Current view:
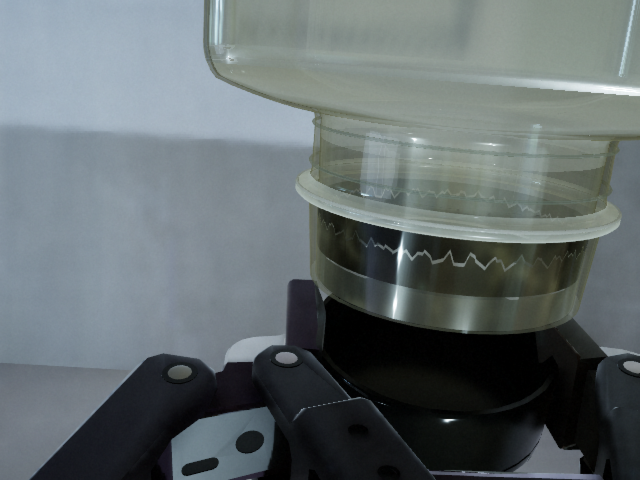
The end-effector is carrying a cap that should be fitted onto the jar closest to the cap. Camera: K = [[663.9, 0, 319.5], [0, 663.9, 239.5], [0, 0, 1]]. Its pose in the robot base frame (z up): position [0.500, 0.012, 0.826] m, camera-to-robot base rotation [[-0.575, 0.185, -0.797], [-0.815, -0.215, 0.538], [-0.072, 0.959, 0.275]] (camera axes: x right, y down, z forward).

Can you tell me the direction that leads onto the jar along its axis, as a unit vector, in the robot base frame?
[0.00, 0.00, -1.00]
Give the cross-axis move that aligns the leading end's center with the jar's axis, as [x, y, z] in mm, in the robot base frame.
[19.6, -8.5, 0.0]
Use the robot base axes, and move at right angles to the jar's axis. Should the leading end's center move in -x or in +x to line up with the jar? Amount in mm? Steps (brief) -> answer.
Move right ≈ 0.1 mm, along [-0.39, -0.92, 0.00]
Move away from the camera ≈ -21.4 mm, along [-0.92, 0.39, 0.00]
x: 0.1 × -0.39 + -21.4 × -0.92 = 19.6 mm
Answer: +x, 19.6 mm
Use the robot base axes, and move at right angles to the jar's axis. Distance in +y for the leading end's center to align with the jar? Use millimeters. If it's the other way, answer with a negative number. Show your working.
Move right ≈ 0.1 mm, along [-0.39, -0.92, 0.00]
Move away from the camera ≈ -21.4 mm, along [-0.92, 0.39, 0.00]
y: 0.1 × -0.92 + -21.4 × 0.39 = -8.4 mm
Answer: -8.4
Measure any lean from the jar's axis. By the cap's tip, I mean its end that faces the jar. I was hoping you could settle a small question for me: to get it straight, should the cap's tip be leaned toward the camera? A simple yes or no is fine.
No
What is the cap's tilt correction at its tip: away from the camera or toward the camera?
The tip needs 10° away from the camera.
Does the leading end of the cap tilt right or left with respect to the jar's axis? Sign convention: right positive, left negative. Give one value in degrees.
2
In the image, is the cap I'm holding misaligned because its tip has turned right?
Yes
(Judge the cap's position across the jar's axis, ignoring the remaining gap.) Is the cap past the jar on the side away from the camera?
Yes
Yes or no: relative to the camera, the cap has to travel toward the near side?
Yes
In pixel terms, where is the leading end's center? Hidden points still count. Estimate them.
[433, 332]
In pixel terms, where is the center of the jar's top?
[440, 280]
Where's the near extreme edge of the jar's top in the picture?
[434, 331]
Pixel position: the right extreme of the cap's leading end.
[559, 355]
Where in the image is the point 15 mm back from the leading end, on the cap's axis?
[424, 386]
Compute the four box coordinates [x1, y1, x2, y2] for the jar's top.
[310, 242, 579, 335]
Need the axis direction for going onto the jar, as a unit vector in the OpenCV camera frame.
[0.07, -0.96, -0.27]
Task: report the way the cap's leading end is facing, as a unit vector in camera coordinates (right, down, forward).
[0.06, -0.89, -0.45]
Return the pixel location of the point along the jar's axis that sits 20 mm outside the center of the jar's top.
[427, 377]
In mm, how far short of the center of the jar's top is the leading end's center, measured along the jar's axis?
19.6 mm
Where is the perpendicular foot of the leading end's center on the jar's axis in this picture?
[428, 375]
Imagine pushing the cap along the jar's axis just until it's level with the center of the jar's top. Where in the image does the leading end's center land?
[443, 249]
